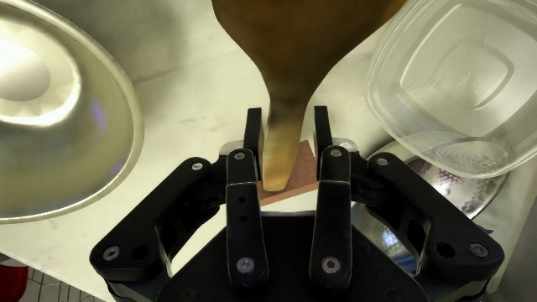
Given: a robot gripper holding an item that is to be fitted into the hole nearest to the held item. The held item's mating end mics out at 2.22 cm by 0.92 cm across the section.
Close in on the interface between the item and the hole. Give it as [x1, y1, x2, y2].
[220, 140, 320, 240]
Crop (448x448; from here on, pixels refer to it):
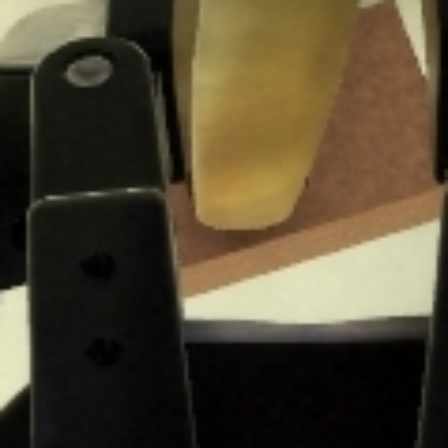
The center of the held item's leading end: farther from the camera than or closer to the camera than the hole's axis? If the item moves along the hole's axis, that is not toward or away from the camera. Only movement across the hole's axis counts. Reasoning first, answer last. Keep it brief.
Leading end at [242, 209], hole at [246, 181]
Gap along the axis ≈ 2.1 mm
Pushed straight in, it lands at [241, 211]
Its miss has a component of 31.1 px closer to the camera
Scale that way ≈ 4.36 px/mm
Offset = 31.1 / 4.36 = 7.1 mm
Final answer: closer
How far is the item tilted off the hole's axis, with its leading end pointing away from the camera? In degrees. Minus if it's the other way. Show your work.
If it were straight, the item would be seen about 15° from end-on
It's seen about 14° from end-on
Its back end leans 15 - 14 = 1° closer to the camera, so its leading end points farther from the camera
Final answer: 1
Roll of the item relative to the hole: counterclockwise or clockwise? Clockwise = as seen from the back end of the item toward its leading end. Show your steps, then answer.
Across its leading end, its midline runs from [208, 210] to [275, 207]
Matched to the hole, that would run from [210, 219] to [273, 199]
So it's rolled about 15° clockwise
Final answer: clockwise
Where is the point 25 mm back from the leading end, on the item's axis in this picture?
[247, 179]
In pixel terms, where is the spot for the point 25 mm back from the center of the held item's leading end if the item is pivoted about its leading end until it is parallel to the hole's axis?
[246, 177]
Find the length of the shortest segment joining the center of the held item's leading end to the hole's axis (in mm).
7.1
